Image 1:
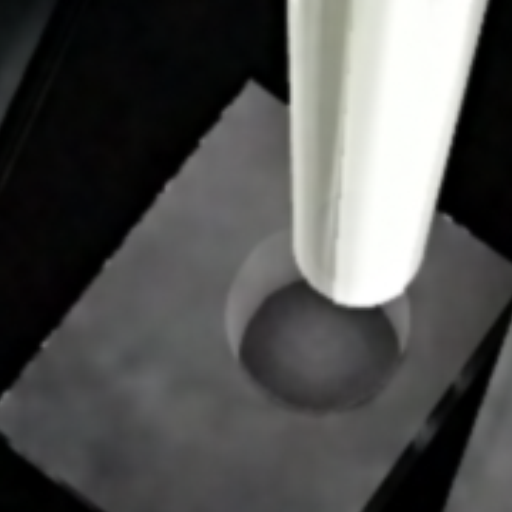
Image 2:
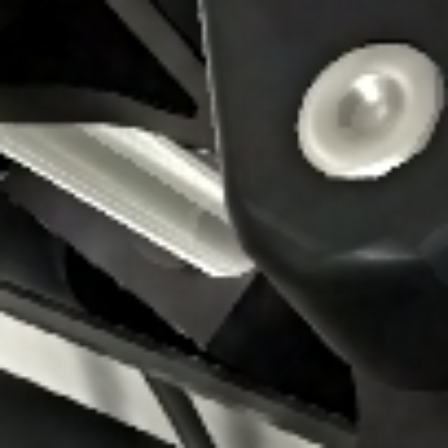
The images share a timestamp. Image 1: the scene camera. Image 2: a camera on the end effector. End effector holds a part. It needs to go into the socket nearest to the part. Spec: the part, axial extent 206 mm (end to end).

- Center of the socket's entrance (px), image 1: (317, 315)
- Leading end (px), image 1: (358, 241)
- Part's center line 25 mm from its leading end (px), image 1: (368, 152)
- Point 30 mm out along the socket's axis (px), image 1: (313, 223)
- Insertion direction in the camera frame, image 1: [0.01, 0.33, 0.94]
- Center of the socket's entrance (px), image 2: (181, 208)
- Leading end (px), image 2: (228, 233)
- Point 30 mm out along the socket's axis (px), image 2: (87, 145)
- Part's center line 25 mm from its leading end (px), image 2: (154, 186)
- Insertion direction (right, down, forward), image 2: [0.41, 0.36, 0.84]
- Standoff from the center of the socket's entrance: 0 mm
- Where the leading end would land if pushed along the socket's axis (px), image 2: (228, 233)
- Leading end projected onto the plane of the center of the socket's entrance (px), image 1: (358, 241)

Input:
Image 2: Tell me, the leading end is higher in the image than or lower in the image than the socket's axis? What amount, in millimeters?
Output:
Lower, 4 mm

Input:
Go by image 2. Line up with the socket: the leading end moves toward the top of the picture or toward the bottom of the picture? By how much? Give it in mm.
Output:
Up, 4 mm

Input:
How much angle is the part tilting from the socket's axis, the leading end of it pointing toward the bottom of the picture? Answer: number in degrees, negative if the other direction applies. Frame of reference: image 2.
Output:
-0.9

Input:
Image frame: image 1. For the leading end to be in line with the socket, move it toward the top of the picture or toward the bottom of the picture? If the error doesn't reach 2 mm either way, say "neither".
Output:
Down
